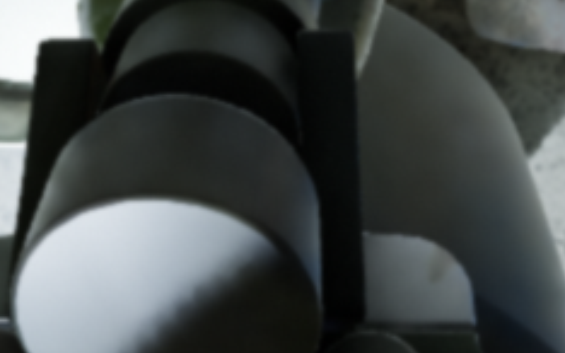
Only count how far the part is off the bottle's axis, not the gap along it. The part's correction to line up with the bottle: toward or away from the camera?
Toward

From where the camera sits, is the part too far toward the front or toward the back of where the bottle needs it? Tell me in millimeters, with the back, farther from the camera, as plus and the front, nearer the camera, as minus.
+3 mm

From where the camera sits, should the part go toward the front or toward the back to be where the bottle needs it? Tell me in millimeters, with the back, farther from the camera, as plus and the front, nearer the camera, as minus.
-3 mm

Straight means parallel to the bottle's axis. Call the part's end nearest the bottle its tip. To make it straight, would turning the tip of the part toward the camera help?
No

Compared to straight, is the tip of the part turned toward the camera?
Yes
